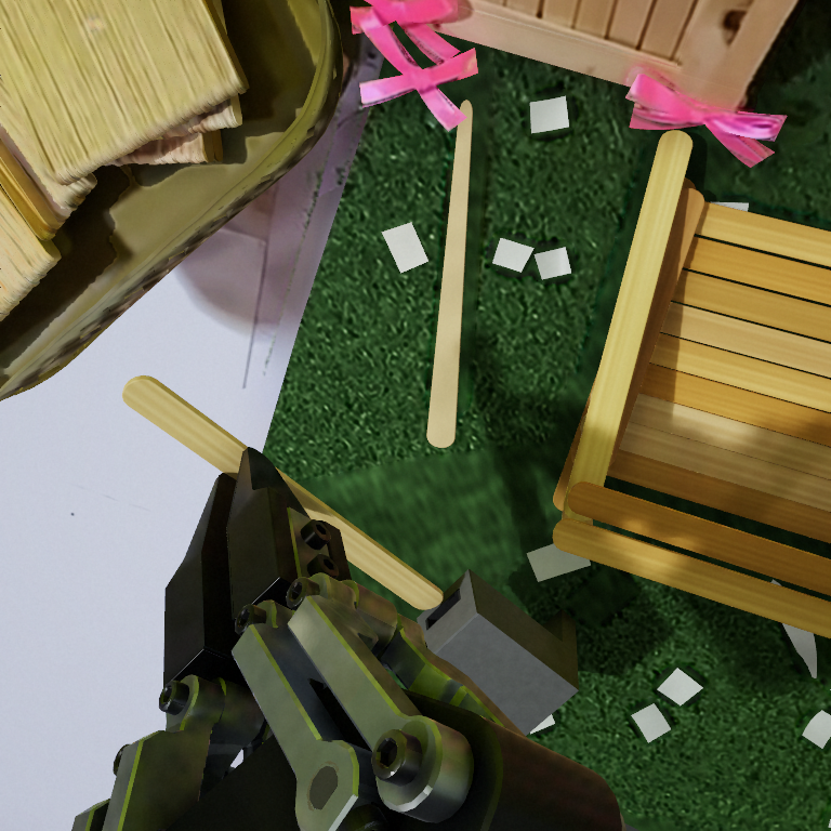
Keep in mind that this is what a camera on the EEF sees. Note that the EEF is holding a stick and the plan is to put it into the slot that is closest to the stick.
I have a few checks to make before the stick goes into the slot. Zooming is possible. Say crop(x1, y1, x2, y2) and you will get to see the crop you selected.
crop(350, 510, 500, 660)
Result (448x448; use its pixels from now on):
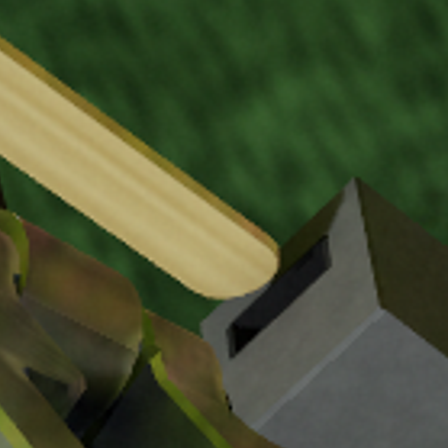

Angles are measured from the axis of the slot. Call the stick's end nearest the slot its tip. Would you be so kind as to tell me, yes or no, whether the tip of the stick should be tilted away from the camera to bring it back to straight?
No

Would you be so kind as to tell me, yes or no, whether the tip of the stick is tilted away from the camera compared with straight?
Yes

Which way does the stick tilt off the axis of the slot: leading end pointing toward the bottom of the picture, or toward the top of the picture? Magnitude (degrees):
Up, 1°

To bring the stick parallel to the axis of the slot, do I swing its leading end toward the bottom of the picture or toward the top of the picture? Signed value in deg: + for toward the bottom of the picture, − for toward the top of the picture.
1

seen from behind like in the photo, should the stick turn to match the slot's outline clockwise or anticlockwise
anticlockwise

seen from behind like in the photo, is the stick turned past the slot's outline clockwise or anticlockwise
clockwise

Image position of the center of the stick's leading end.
(257, 282)

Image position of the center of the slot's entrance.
(278, 297)

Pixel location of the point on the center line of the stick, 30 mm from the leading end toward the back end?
(55, 136)

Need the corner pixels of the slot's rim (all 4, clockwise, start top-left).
(232, 323), (321, 240), (325, 269), (235, 354)

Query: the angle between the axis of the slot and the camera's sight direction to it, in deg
64°

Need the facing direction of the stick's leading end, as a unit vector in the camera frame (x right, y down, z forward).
[0.63, 0.57, 0.53]

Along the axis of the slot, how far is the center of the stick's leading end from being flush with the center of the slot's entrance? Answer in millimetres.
2.5 mm

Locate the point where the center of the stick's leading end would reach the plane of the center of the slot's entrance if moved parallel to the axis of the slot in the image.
(276, 296)
